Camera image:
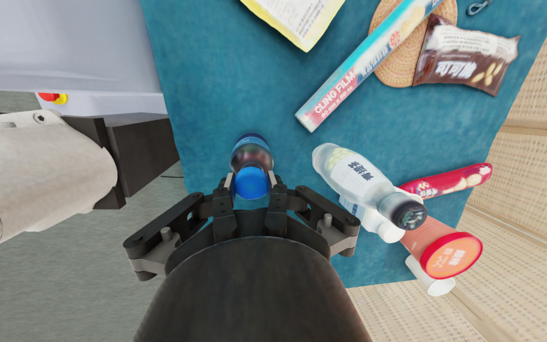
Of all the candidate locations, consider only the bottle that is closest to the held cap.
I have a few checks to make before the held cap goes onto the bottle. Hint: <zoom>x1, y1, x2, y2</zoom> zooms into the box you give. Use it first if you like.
<zoom>190, 130, 290, 230</zoom>
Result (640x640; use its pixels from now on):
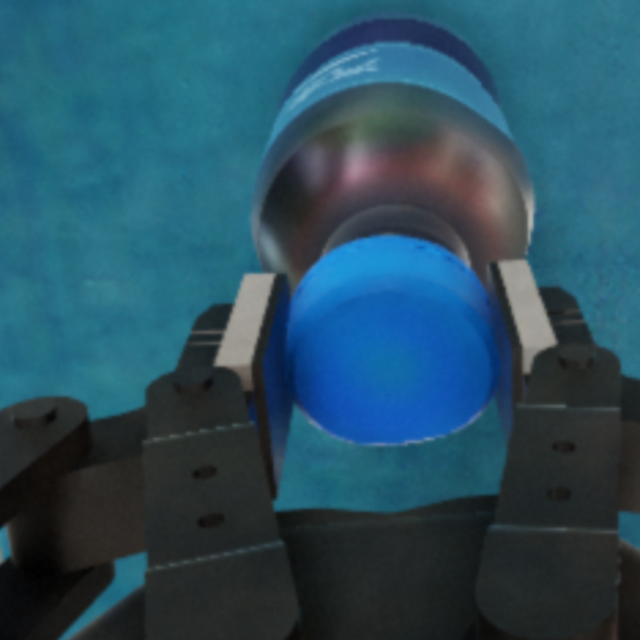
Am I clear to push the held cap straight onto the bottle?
No. Swing the held cap's back end 7° closer to the camera, pivoting on its leading end. Shift the held cap 2 mm farther from the camera. Then slide it straight on.
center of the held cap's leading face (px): (391, 325)
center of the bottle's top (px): (394, 301)
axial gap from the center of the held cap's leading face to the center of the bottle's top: 15 mm
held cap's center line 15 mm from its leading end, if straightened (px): (390, 365)
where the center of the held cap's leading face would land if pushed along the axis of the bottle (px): (392, 291)
